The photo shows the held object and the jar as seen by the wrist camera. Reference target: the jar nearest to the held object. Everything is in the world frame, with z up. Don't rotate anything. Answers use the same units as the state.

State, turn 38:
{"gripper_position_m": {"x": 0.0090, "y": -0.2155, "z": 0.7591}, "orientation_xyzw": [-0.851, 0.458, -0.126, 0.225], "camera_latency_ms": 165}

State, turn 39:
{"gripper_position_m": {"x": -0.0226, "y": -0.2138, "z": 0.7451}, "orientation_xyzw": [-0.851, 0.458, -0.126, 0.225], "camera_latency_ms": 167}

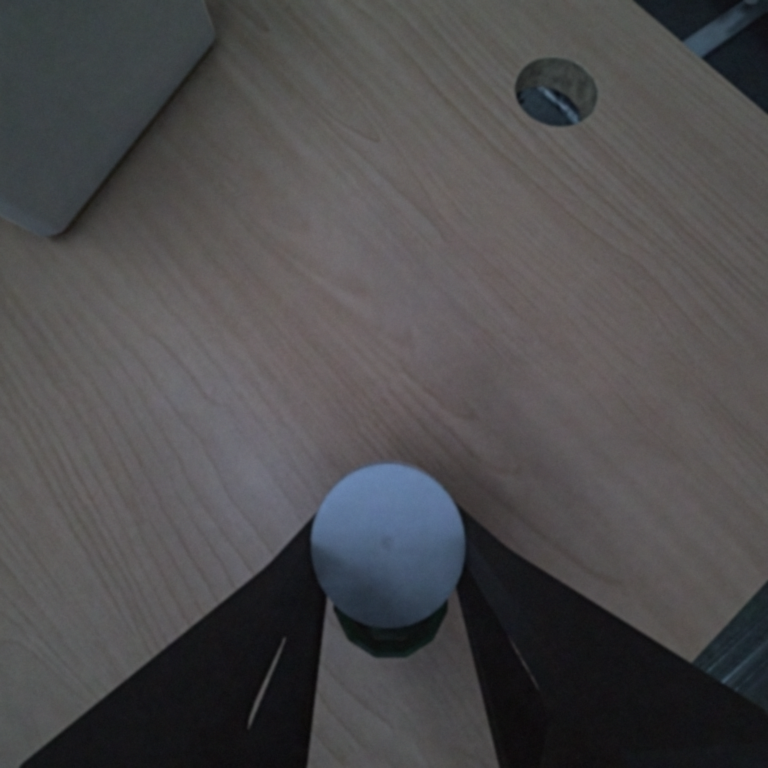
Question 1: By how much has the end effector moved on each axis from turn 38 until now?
{"x": -0.0316, "y": 0.0017, "z": -0.0140}

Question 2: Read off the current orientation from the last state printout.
[-0.851, 0.458, -0.126, 0.225]

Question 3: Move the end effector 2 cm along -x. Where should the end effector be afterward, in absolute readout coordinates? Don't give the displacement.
{"x": -0.0426, "y": -0.2138, "z": 0.7451}
